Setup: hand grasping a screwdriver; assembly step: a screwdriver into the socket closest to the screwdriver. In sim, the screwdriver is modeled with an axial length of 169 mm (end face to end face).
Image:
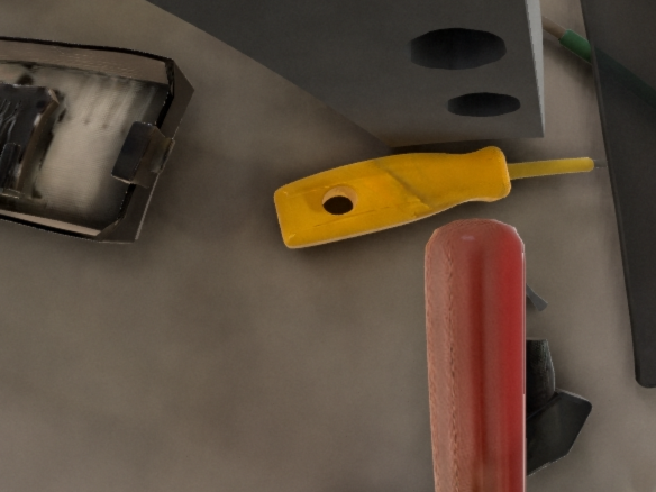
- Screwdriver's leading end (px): [475, 218]
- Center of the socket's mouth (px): [455, 50]
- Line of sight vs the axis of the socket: 64 degrees
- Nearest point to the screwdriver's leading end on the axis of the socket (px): [455, 219]
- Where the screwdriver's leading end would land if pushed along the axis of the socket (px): [474, 47]
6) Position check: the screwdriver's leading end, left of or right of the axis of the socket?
Right
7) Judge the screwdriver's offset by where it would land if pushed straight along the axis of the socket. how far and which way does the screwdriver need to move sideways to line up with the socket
3.6 mm left
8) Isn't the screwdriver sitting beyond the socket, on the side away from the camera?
No
